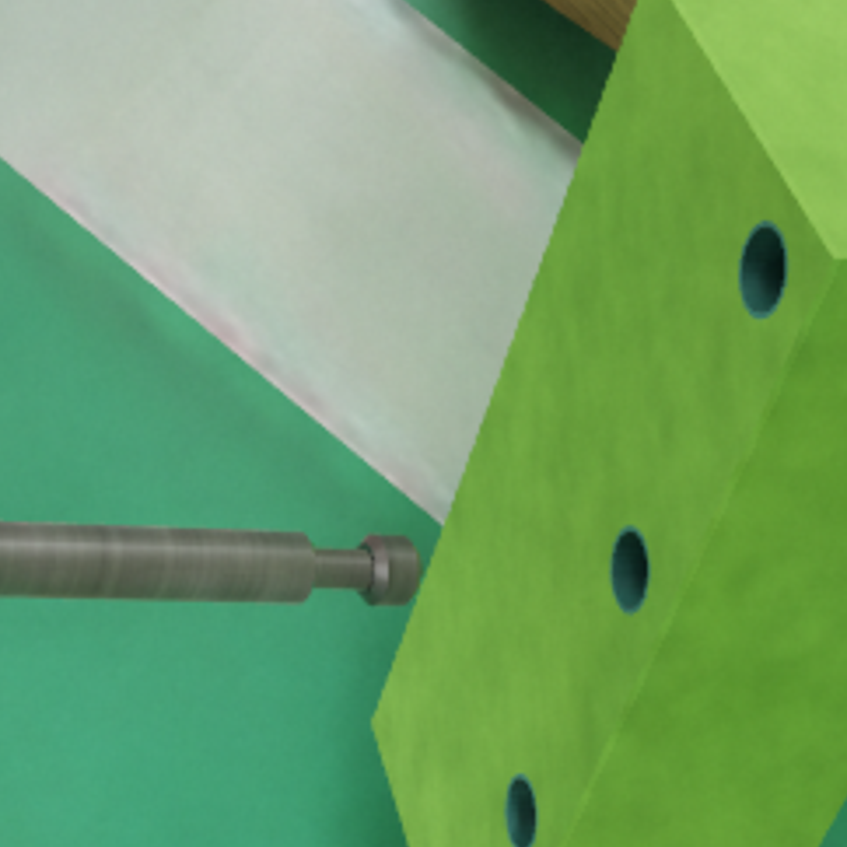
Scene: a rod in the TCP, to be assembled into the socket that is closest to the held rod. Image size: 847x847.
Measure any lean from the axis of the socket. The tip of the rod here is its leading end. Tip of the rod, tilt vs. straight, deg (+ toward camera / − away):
-8°

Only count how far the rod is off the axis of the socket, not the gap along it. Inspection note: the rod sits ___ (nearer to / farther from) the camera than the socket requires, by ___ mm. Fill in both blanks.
Farther from, 1.5 mm
